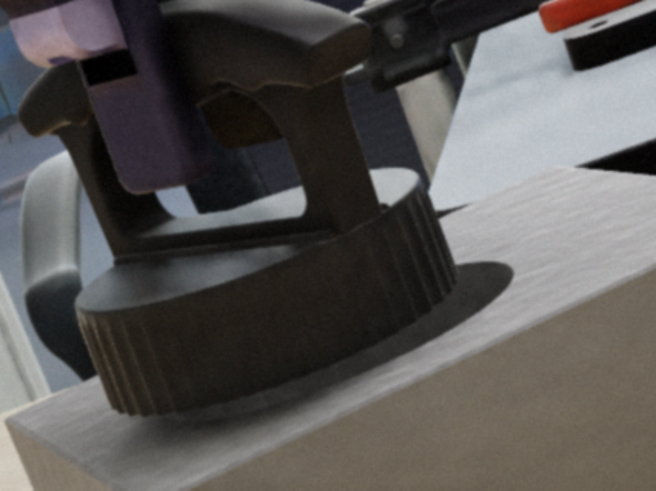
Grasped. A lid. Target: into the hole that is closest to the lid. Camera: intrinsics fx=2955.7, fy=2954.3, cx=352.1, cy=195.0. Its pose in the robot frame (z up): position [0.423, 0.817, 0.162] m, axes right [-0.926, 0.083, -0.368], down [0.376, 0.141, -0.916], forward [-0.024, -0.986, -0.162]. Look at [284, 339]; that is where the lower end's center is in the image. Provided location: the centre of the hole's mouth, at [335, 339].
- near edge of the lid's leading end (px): [299, 380]
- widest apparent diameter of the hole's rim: 379 px
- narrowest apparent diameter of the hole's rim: 77 px
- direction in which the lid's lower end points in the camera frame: [0.34, 0.92, 0.18]
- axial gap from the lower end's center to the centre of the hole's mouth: 0.005 m
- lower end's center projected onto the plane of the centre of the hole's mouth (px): [294, 363]
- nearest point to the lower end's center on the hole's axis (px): [325, 315]
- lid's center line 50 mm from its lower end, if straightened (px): [182, 90]
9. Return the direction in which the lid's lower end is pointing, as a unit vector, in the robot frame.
[0.03, -0.02, -1.00]
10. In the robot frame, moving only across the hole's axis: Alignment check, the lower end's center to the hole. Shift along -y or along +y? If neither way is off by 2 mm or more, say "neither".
-y
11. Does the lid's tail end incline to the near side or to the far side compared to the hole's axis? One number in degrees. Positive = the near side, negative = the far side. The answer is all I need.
1
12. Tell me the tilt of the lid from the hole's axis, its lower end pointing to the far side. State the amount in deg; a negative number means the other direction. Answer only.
1
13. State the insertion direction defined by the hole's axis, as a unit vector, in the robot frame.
[0.00, 0.00, -1.00]
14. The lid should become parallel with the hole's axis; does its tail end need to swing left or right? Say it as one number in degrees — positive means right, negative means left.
-1
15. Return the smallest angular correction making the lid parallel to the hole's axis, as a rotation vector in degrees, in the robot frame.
[1, 1, 0]
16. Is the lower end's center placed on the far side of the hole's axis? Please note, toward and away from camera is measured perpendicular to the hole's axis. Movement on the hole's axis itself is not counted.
no
